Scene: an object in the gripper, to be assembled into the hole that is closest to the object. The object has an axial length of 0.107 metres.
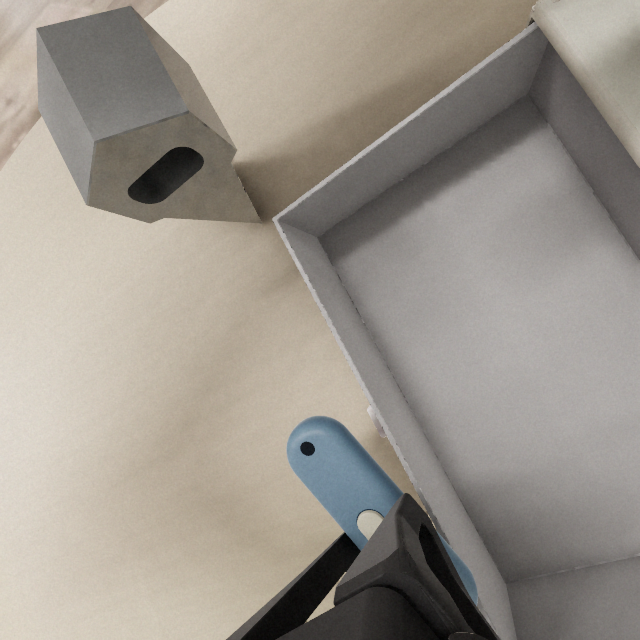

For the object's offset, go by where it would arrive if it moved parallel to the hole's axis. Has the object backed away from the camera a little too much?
Yes
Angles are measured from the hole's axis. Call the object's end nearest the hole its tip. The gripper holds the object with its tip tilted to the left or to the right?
The tip is tilted to the left.
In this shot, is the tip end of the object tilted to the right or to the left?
It's tilted to the left.
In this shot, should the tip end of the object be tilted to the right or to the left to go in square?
It should be tilted to the right.
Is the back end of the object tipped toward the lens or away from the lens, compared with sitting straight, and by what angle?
Away from the lens, 2°
